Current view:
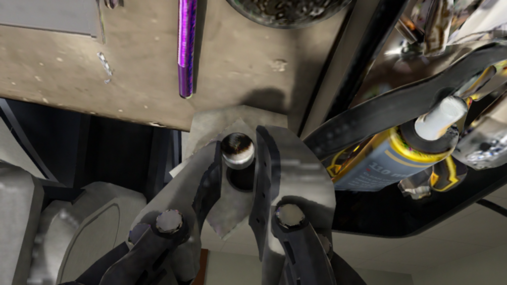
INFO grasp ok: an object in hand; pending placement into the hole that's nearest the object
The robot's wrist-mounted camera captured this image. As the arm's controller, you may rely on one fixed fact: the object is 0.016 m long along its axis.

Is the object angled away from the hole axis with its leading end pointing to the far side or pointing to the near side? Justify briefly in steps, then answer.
If it were straight, the object would be seen about 18° from end-on
It's seen about 14° from end-on
Its tail end leans 18 - 14 = 4° to the near side, so its leading end points to the far side
=> Far side
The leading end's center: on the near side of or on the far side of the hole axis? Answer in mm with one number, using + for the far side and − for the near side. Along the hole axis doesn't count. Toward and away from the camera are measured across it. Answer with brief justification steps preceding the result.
Leading end at (238, 155), hole at (246, 173)
Gap along the axis ≈ 16.4 mm
Pushed straight in, it lands at (240, 165)
Its miss has a component of 9.4 px to the far side
Scale that way ≈ 1.84 px/mm
Offset = 9.4 / 1.84 = 5.1 mm
=> +5.1
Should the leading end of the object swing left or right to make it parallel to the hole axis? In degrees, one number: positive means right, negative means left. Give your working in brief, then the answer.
Leading end at (238, 155)
10 mm back along its center line: (238, 150)
If it were straight, that would be at (237, 148)
The difference has a component of 0.5 px right
At about 2.26 px/mm, that's 0.5 / 2.26 = 0.2 mm
Its tail end leans asin(0.2 / 10) = 1° that way, so its leading end points left
=> +1
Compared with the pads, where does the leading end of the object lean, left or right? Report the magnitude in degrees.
1° left
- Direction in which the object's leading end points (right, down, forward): [-0.03, 0.28, 0.96]
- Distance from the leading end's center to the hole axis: 5.7 mm
